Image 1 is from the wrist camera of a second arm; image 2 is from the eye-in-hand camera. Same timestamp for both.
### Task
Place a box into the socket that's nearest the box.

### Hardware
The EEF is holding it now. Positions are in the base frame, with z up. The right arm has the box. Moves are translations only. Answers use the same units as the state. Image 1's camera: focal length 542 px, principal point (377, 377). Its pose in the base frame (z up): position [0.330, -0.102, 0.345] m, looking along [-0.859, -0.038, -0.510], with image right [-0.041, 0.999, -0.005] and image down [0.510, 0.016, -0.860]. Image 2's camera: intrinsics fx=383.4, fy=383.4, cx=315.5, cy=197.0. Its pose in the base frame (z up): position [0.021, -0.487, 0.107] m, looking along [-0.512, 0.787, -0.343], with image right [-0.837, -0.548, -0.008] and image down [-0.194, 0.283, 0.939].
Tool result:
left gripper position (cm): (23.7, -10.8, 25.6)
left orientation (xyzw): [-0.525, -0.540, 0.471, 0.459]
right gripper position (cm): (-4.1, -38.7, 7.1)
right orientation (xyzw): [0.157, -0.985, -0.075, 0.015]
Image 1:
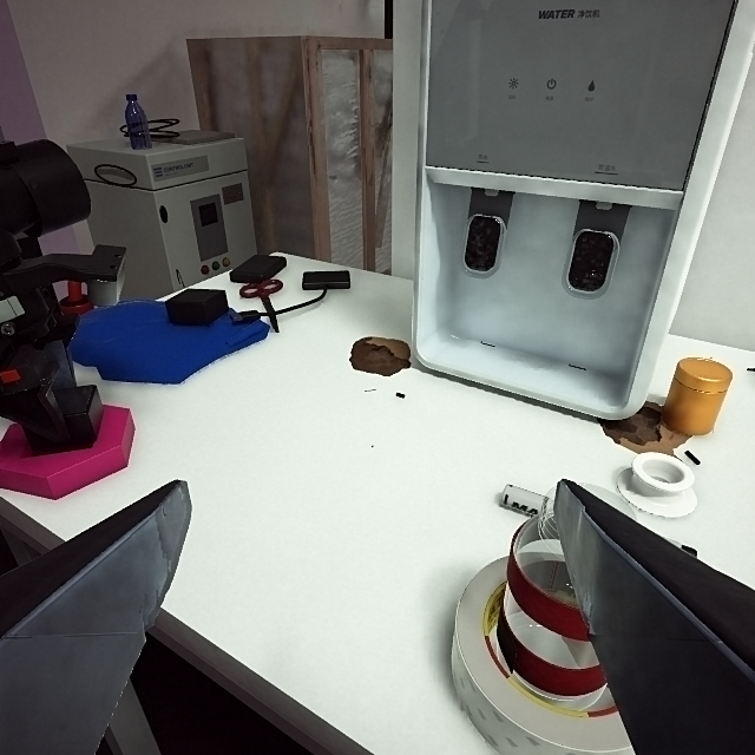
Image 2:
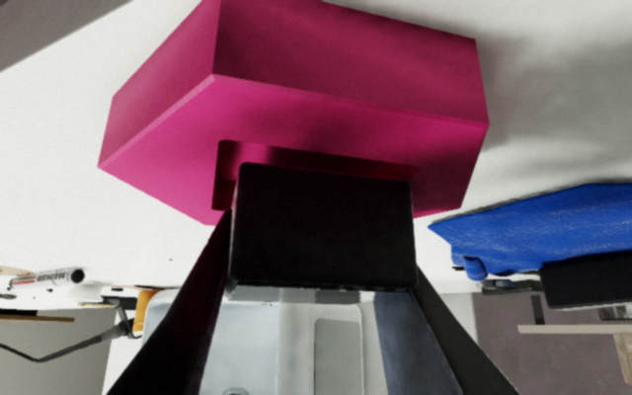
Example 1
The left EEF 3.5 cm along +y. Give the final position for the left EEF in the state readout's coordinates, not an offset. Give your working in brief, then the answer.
Now at (23.7, -10.8, 25.6)
Move by (0.0, 3.5, 0.0)
x: 23.7 + 0.0 = 23.7
y: -10.8 + 3.5 = -7.3
z: 25.6 + 0.0 = 25.6
Answer: (23.7, -7.3, 25.6)
